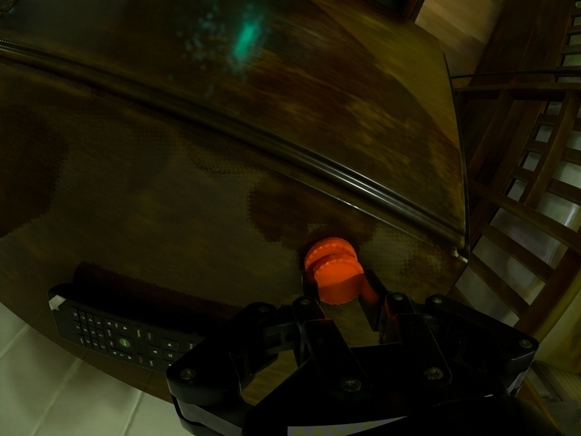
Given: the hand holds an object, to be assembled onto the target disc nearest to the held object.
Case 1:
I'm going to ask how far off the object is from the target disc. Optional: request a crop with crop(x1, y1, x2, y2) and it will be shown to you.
crop(270, 230, 380, 340)
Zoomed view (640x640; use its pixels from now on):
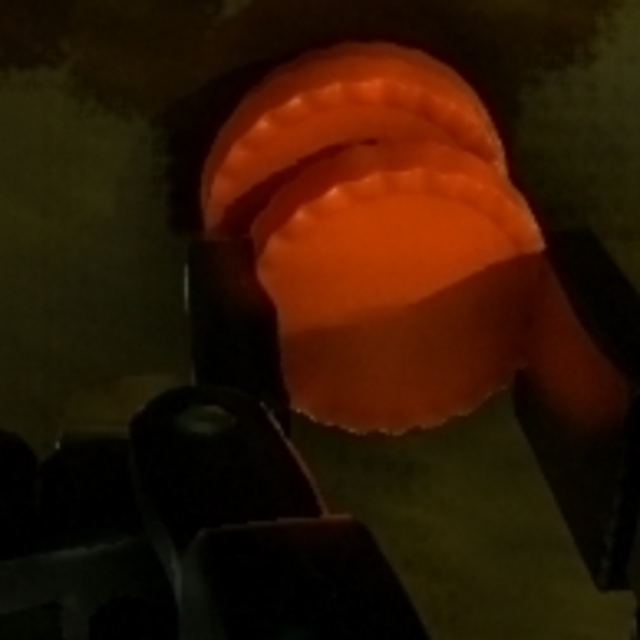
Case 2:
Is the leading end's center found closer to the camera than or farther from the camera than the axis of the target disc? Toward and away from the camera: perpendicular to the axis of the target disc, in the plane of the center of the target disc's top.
Farther
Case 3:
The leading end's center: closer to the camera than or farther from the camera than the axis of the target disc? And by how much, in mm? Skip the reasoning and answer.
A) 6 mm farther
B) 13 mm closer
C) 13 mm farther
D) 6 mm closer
A
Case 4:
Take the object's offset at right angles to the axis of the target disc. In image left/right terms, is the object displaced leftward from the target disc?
No
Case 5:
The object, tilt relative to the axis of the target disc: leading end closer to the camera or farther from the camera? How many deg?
1 degree closer
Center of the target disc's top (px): (358, 222)
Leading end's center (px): (389, 273)
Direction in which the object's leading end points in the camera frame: [0.00, -0.35, 0.94]
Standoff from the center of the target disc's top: 2 mm
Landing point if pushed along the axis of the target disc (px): (387, 265)
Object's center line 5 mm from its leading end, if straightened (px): (397, 298)
